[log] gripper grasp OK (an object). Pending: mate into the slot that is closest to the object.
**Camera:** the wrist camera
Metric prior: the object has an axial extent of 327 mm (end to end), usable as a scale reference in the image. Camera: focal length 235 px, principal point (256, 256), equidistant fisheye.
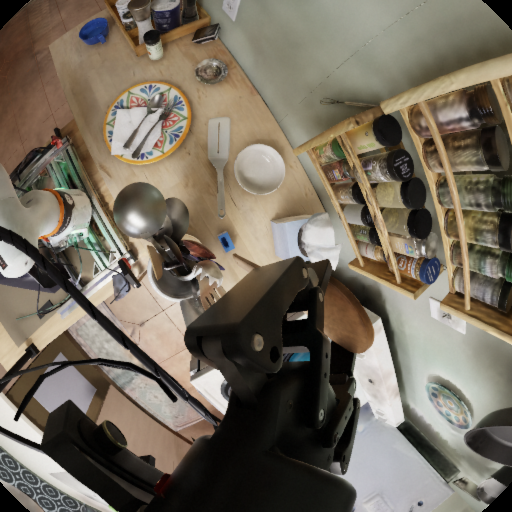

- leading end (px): (236, 259)
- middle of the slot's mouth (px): (225, 242)
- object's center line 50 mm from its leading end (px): (243, 263)
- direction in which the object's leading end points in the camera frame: [-0.32, -0.12, 0.94]
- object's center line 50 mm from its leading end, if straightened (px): (240, 266)
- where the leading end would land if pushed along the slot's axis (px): (224, 242)

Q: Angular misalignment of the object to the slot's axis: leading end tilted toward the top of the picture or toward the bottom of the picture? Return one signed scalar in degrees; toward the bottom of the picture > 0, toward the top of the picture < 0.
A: +4

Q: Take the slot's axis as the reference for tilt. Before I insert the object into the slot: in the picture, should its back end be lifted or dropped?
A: Dropped

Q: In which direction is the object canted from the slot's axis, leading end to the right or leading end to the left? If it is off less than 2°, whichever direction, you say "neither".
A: left

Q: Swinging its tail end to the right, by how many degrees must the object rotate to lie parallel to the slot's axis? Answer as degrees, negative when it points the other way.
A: -6

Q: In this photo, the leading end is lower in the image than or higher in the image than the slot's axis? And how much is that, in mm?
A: Hard to tell from this view: probably between 10 mm higher and 2 mm lower. I'd look again from closer, or from another side.

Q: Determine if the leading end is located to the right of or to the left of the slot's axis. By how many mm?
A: Can't tell exactly from this view: somewhere between 6 mm left and 6 mm right. I'd look again from closer, or from another side.
